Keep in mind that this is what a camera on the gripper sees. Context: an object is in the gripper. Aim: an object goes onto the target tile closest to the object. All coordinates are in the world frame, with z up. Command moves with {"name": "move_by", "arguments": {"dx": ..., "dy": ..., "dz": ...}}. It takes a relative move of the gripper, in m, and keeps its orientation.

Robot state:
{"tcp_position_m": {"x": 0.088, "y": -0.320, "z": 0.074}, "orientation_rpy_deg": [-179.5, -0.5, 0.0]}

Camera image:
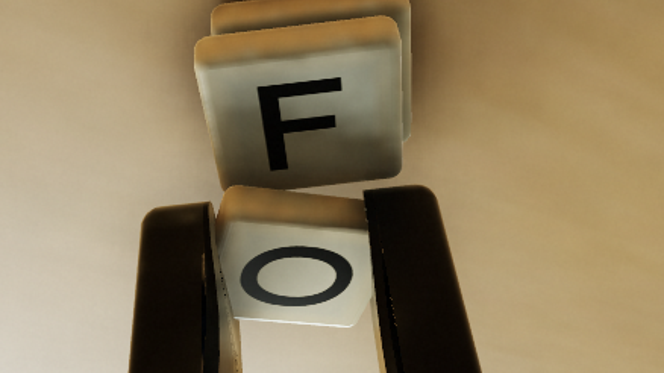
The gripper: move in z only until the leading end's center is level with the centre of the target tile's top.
{"name": "move_by", "arguments": {"dx": 0.000, "dy": 0.000, "dz": -0.001}}
